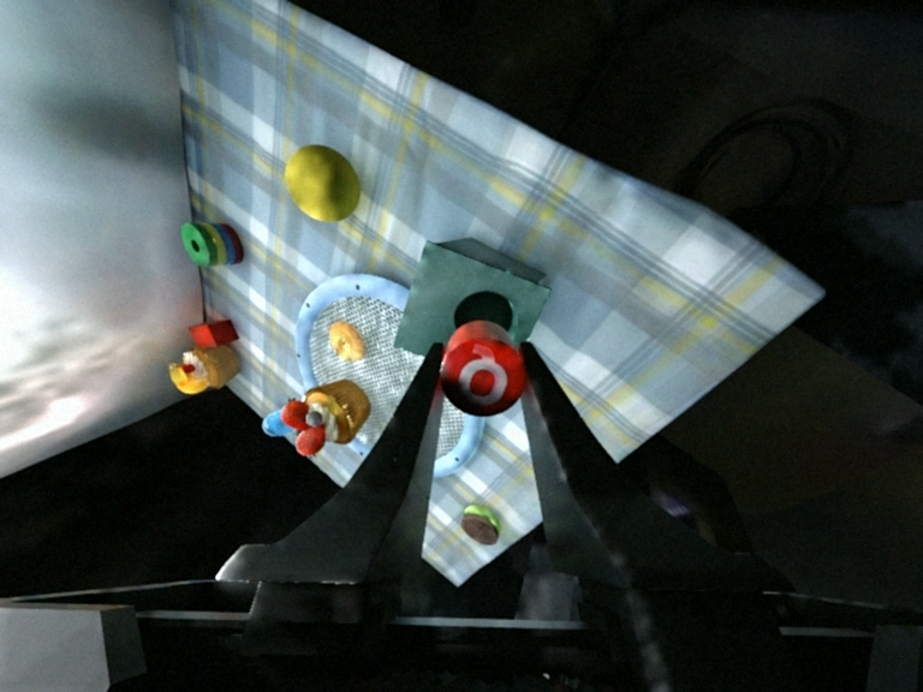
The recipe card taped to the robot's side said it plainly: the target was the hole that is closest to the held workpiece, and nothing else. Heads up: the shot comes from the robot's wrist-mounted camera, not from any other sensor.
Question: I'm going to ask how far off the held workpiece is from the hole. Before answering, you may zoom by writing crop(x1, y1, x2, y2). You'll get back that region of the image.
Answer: crop(380, 230, 560, 410)
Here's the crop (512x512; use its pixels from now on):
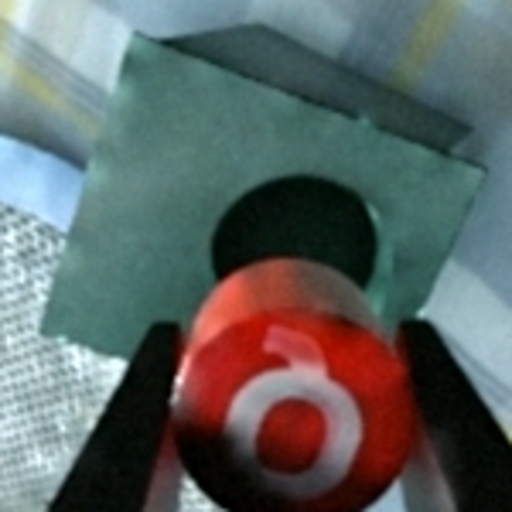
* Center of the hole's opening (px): (298, 269)
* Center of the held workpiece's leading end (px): (287, 351)
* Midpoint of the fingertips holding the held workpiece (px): (277, 341)
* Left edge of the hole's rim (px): (205, 269)
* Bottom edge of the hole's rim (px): (296, 358)
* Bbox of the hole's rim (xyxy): [205, 175, 392, 358]
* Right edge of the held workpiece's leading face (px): (383, 352)
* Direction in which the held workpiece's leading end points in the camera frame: [0.04, -0.29, 0.96]
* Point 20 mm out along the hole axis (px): (306, 298)
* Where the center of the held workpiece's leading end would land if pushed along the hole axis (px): (282, 317)
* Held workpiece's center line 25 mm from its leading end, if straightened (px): (295, 414)
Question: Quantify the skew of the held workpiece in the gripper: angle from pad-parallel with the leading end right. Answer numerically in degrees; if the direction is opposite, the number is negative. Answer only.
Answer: 0
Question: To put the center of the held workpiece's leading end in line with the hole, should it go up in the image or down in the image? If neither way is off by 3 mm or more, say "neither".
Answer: Up
